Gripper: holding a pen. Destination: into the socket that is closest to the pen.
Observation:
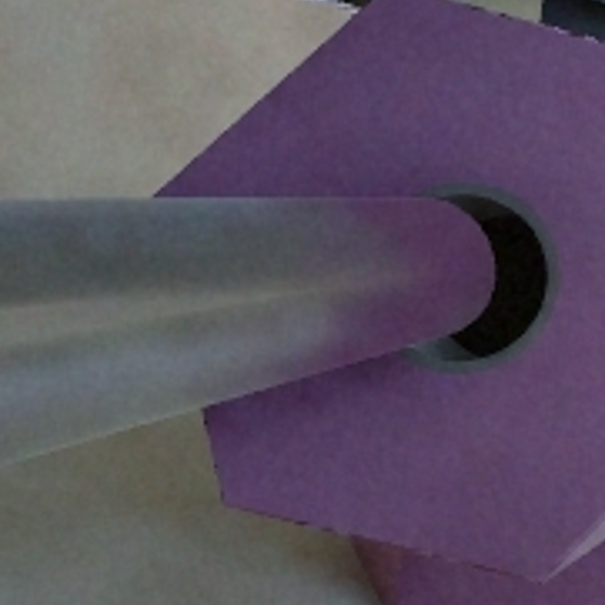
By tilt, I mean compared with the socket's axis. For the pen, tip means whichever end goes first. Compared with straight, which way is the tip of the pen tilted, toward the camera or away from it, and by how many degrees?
Toward the camera, 2°
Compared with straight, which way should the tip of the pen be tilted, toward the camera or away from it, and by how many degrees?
Away from the camera, 2°
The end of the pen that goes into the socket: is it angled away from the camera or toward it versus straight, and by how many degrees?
Toward the camera, 2°
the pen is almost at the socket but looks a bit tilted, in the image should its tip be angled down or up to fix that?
its tip should be angled down.
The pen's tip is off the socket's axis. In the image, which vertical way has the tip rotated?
Up
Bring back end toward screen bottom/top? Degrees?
Toward screen top, 12°
